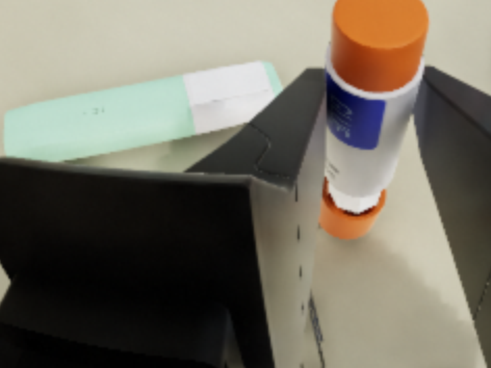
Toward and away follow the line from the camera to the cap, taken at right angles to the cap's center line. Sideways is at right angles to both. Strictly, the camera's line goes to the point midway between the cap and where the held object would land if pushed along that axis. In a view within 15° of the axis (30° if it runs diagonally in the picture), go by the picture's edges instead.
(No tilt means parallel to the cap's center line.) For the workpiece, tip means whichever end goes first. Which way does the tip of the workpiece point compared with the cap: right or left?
Right

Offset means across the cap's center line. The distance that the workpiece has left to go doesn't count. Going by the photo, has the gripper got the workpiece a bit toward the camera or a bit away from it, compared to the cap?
A bit toward the camera, 1.9 mm.

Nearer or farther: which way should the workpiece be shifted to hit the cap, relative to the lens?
Farther

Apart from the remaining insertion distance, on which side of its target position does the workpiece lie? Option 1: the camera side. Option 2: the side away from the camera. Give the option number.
1

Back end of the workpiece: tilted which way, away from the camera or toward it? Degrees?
Toward the camera, 4°
